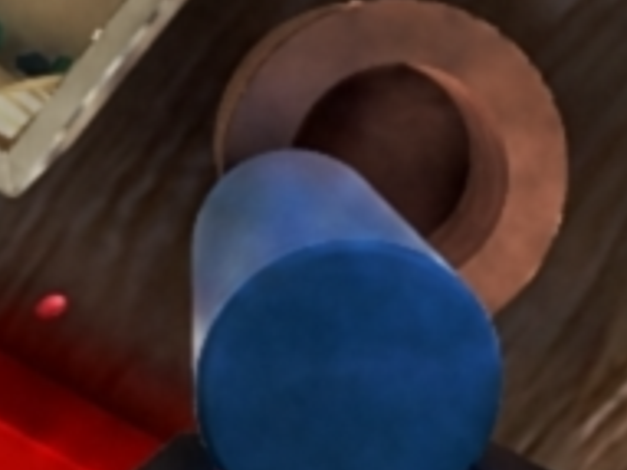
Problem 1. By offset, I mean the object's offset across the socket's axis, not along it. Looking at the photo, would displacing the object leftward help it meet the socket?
No

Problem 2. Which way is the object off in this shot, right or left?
It's off to the left.

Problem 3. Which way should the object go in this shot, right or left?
It should go right.

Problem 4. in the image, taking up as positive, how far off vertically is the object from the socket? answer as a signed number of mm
-10 mm

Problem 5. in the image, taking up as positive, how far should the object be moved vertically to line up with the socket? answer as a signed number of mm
+10 mm

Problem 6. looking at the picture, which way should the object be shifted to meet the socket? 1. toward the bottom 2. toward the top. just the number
2
